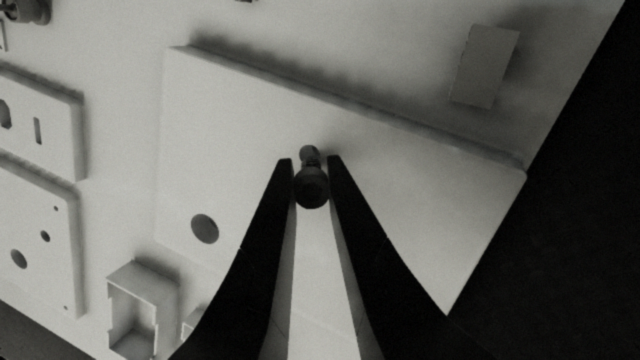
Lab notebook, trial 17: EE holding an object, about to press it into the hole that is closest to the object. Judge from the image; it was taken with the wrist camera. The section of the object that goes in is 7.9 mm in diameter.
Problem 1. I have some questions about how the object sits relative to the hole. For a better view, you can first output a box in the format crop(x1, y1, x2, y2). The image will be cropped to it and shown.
crop(260, 130, 360, 230)
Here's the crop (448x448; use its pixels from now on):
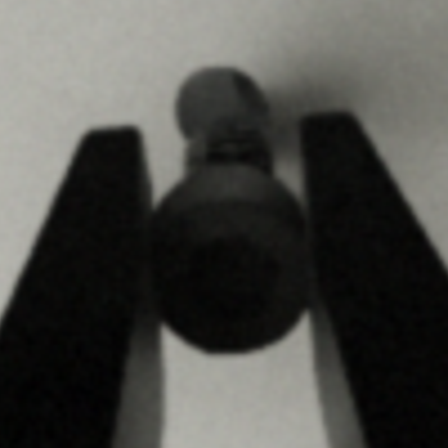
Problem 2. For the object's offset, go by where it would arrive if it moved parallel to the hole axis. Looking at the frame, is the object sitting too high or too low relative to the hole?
Too low
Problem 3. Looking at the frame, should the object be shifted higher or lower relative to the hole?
Higher
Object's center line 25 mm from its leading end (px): (230, 262)
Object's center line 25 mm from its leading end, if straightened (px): (103, 260)
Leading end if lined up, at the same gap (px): (207, 125)
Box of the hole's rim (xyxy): [176, 66, 268, 162]
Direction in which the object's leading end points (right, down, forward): [-0.03, -0.34, 0.94]
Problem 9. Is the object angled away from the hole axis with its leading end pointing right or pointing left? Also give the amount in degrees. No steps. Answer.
Left, 22.2°
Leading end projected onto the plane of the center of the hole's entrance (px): (241, 148)
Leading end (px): (227, 159)
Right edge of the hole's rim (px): (269, 119)
